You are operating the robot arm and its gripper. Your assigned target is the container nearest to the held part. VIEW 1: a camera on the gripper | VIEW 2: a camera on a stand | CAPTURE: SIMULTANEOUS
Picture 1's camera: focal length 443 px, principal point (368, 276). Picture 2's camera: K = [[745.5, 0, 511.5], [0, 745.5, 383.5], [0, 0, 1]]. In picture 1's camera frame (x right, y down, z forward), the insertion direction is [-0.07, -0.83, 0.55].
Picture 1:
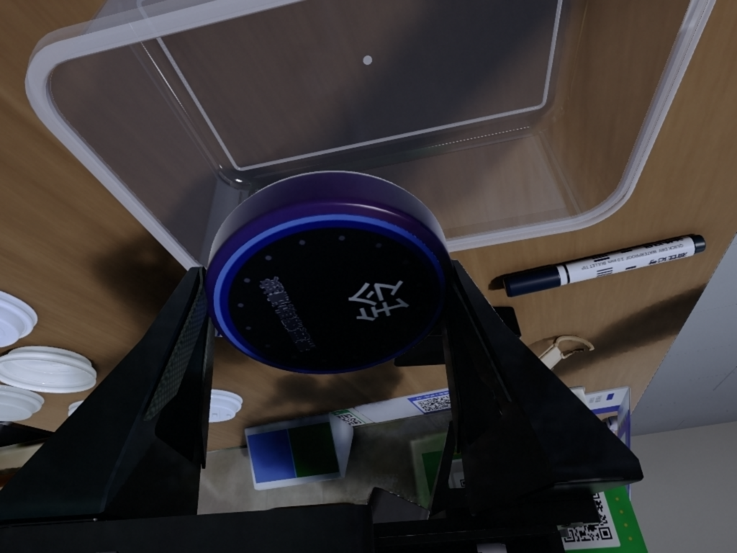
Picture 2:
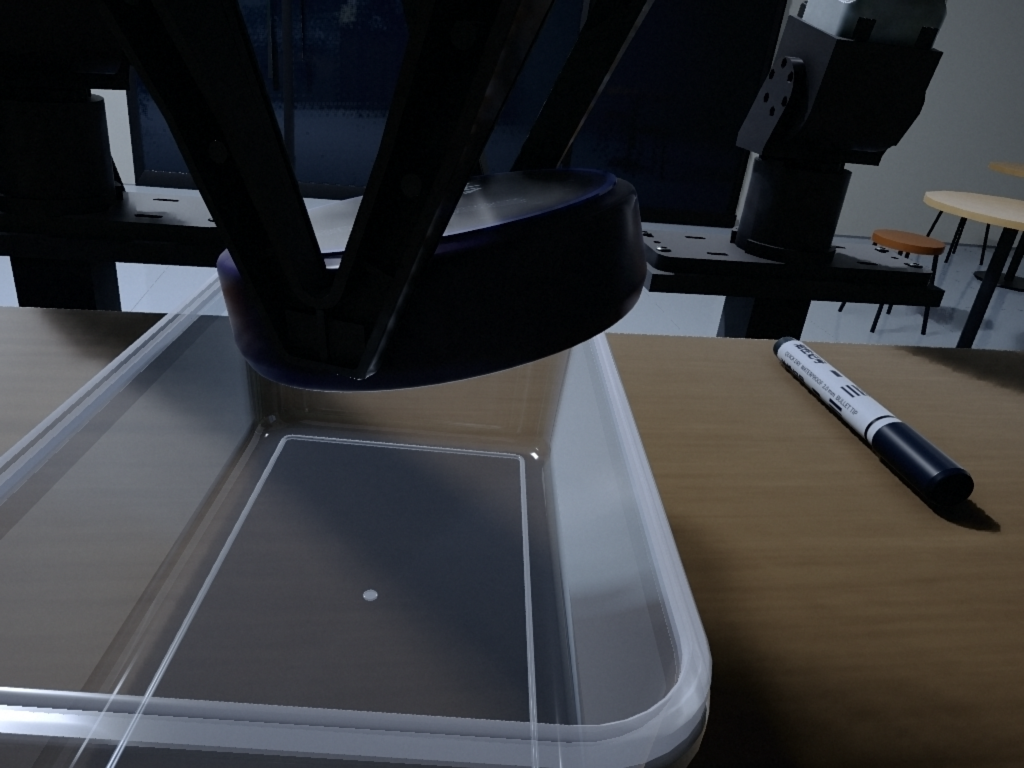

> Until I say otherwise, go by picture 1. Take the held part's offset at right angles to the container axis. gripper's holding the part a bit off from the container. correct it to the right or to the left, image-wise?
to the right
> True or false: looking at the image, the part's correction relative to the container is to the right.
True
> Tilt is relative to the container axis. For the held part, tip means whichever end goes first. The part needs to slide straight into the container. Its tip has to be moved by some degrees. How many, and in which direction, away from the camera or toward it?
15.3 degrees, toward the camera.
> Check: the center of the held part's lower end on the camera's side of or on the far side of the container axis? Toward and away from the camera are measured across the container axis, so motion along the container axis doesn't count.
far side
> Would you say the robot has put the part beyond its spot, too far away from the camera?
Yes
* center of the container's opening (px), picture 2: (377, 380)
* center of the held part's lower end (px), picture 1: (330, 265)
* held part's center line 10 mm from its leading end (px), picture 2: (437, 262)
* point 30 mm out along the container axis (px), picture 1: (389, 229)
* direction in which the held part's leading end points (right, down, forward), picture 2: [0.15, 0.92, 0.37]
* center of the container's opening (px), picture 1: (381, 165)
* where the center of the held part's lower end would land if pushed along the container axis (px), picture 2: (437, 435)
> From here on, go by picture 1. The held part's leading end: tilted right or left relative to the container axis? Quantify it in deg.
left, 1.3°
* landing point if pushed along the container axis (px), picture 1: (328, 207)
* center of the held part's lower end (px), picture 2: (447, 312)
